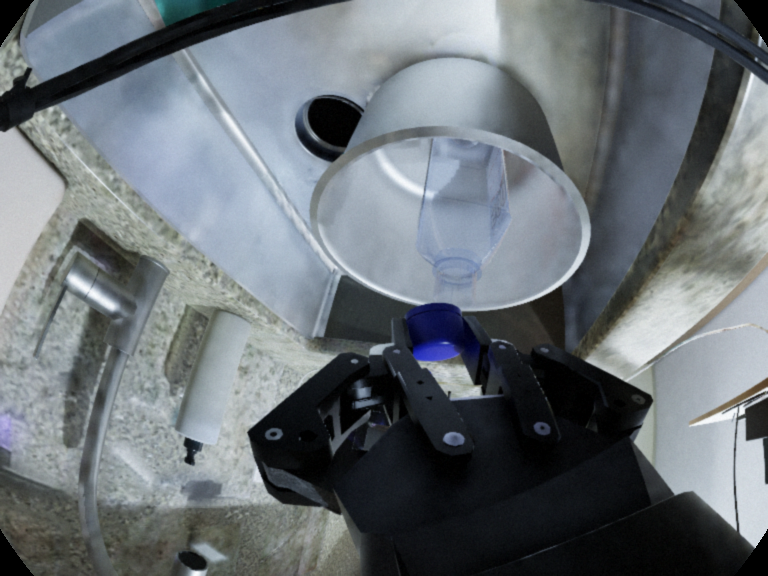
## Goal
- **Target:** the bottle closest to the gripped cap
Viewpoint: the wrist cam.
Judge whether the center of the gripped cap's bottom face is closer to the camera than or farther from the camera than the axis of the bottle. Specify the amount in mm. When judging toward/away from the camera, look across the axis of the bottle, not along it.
11 mm closer

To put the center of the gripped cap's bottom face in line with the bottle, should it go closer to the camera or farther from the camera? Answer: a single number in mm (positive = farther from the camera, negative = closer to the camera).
11

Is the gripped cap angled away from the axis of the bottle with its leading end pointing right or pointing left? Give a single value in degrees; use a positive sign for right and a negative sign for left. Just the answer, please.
-13

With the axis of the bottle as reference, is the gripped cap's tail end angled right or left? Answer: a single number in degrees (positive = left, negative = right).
-13
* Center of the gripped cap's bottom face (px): (433, 316)
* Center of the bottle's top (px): (454, 301)
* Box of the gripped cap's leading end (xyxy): [404, 302, 461, 327]
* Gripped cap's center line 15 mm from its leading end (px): (435, 341)
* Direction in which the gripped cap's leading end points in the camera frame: [-0.03, -0.86, 0.51]
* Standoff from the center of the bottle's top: 16 mm
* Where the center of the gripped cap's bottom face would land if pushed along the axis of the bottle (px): (436, 290)
